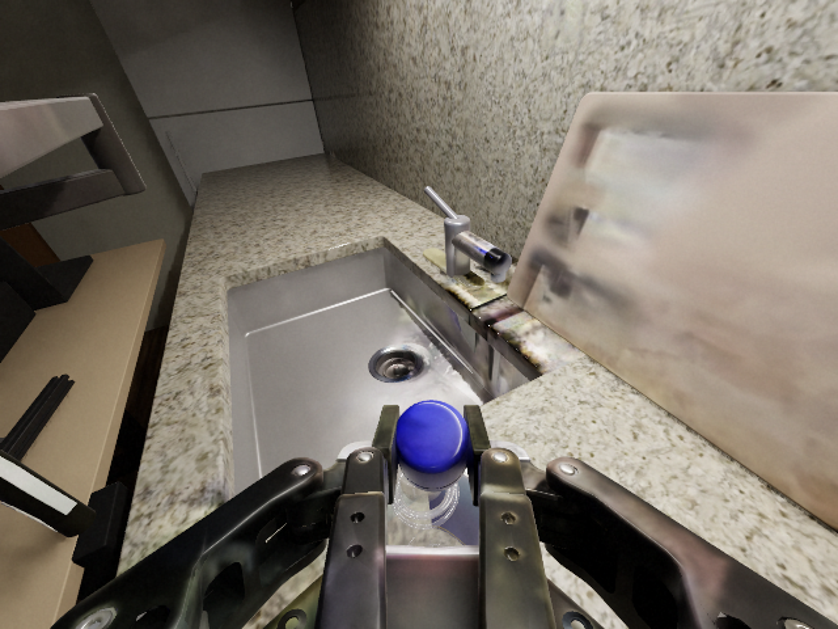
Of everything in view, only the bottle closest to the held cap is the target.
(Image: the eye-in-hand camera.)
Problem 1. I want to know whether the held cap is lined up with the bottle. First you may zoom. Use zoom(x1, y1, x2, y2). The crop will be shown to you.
zoom(380, 400, 540, 560)
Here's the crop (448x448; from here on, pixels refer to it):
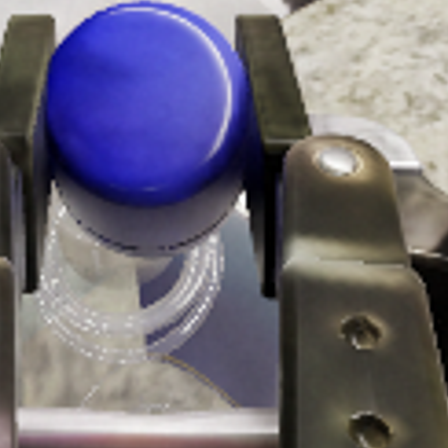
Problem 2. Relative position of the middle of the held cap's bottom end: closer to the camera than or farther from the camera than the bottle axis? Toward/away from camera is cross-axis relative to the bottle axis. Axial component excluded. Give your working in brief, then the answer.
Lower end at [149, 153], bottle at [112, 174]
Gap along the axis ≈ 8.7 mm
Pushed straight on, it lands at [152, 183]
Its miss has a component of 13.8 px closer to the camera
Scale that way ≈ 5.8 px/mm
Offset = 13.8 / 5.8 = 2.4 mm
So: closer
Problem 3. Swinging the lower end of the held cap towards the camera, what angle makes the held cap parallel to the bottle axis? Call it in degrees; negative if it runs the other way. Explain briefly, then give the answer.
Lower end at [149, 153]
20 mm back along its center line: [144, 97]
If it were straight, that would be at [141, 76]
The difference has a component of 20.6 px closer to the camera
At about 6.07 px/mm, that's 20.6 / 6.07 = 3.4 mm
Its rear end leans asin(3.4 / 20) = 10° that way, so its lower end points farther from the camera
So: 10
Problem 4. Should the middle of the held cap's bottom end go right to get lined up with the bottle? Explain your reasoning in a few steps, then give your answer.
Lower end at [149, 153], bottle at [112, 174]
Gap along the axis ≈ 8.7 mm
Pushed straight on, it lands at [152, 183]
Its miss has a component of 38.5 px right
Scale that way ≈ 6.11 px/mm
Offset = 38.5 / 6.11 = 6.3 mm
So: no
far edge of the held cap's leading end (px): [136, 62]
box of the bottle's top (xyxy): [35, 106, 189, 252]
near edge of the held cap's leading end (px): [163, 259]
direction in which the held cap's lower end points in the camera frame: [0.07, 0.70, 0.71]
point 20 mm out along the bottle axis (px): [102, 102]
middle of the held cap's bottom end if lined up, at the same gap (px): [108, 145]
